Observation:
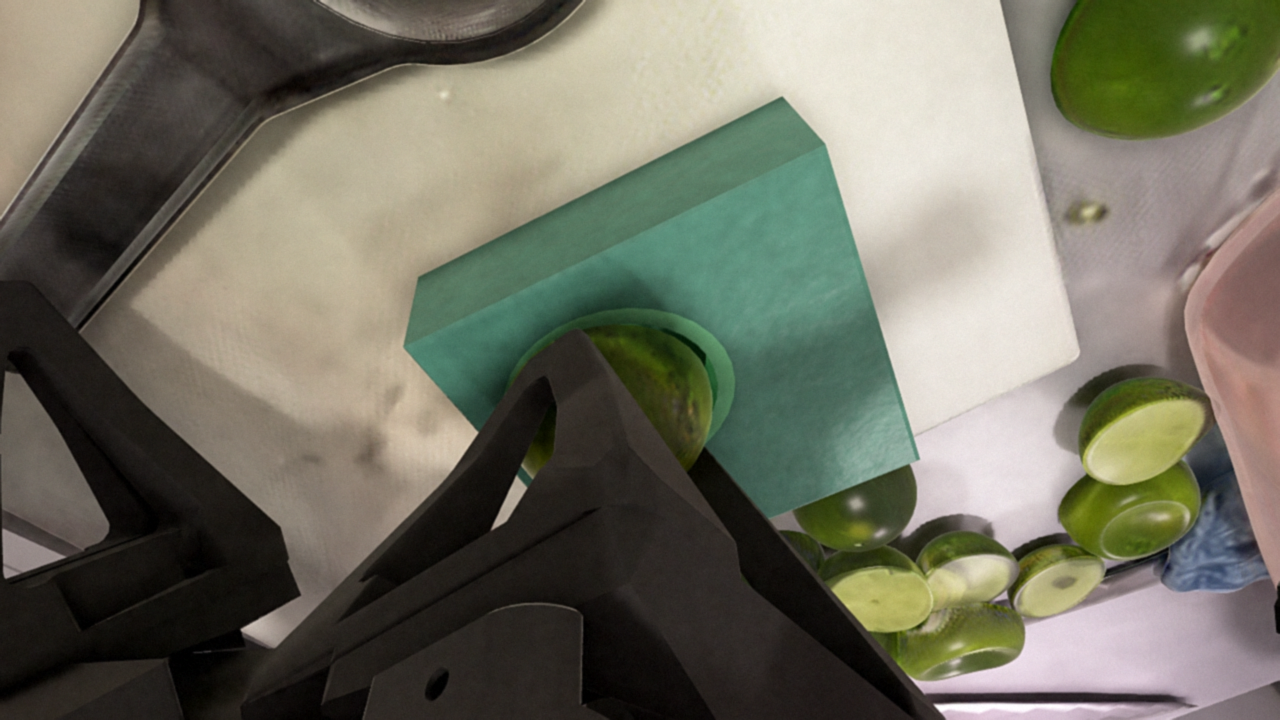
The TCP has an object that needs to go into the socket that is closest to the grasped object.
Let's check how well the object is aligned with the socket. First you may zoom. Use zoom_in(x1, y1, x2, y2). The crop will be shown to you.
zoom_in(410, 170, 810, 570)
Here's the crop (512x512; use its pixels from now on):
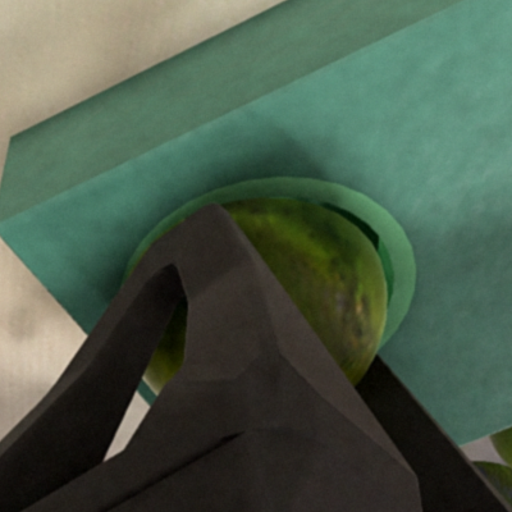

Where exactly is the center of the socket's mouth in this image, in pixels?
(270,297)

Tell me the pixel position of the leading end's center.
(254,302)

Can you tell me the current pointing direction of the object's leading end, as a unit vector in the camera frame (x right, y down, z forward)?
[-0.13, -0.59, 0.79]

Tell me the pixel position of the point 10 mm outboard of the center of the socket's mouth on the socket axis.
(276,334)

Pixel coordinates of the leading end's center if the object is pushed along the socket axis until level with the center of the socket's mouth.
(250,275)

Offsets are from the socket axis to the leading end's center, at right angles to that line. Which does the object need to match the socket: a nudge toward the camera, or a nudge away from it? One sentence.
It needs a nudge away from the camera.

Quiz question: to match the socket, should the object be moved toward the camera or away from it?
Away from it
